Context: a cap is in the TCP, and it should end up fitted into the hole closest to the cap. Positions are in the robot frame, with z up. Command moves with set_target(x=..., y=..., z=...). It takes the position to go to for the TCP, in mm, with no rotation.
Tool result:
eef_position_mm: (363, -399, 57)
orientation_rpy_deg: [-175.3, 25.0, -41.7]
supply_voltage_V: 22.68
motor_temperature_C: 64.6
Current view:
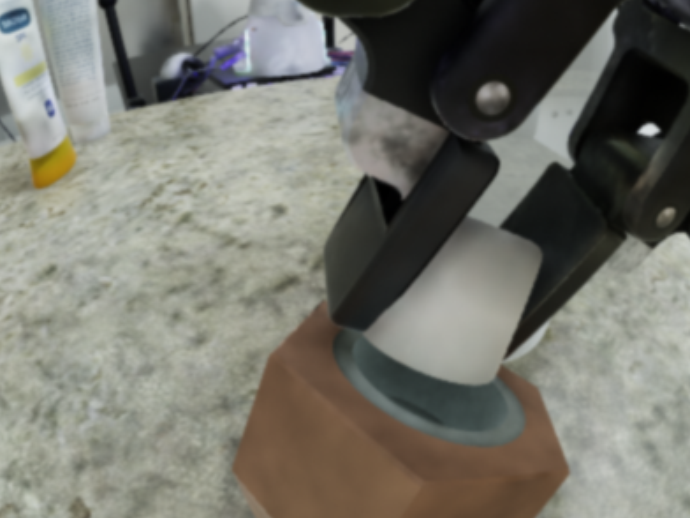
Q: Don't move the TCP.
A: set_target(x=363, y=-399, z=57)
